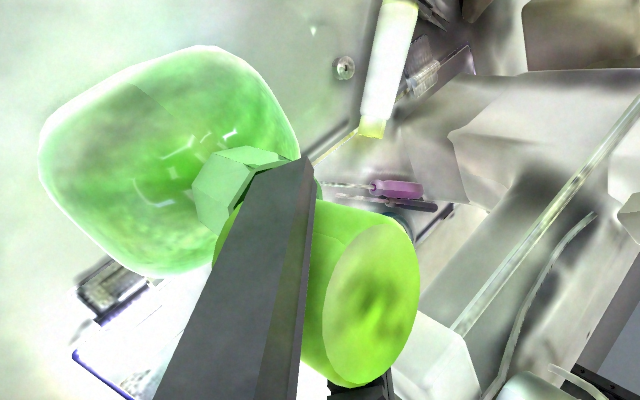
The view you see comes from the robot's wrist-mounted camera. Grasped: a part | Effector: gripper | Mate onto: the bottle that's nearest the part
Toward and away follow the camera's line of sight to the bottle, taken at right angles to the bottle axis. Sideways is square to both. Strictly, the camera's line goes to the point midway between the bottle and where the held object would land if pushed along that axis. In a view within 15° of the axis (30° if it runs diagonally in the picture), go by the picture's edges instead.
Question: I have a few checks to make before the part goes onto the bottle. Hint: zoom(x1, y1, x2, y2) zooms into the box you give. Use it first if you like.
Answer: zoom(100, 80, 420, 400)
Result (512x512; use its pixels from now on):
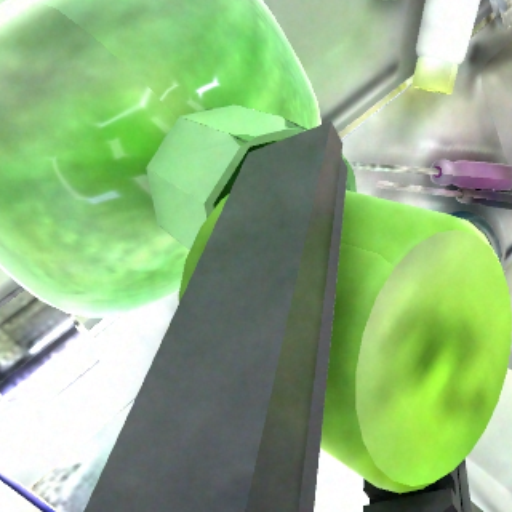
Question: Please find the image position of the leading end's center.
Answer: (280, 284)
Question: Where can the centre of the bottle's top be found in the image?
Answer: (289, 213)
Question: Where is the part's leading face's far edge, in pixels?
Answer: (350, 324)
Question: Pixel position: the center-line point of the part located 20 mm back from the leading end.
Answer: (370, 311)
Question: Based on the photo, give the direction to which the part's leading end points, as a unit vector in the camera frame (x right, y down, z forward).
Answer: [-0.70, -0.07, 0.71]
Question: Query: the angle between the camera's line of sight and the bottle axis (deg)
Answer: 34
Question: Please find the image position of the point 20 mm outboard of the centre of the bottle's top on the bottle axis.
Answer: (358, 249)
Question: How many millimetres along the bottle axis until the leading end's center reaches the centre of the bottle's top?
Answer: 7.4 mm
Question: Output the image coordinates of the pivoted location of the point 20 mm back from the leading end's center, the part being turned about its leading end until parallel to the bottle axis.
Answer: (353, 337)
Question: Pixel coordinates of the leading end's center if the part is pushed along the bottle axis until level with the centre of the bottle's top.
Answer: (258, 269)
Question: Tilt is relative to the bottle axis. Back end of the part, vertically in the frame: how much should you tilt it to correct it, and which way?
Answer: 12°, down
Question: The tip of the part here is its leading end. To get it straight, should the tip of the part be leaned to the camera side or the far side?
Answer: Lean it 2° to the far side.
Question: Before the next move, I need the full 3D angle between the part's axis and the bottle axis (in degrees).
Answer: 12
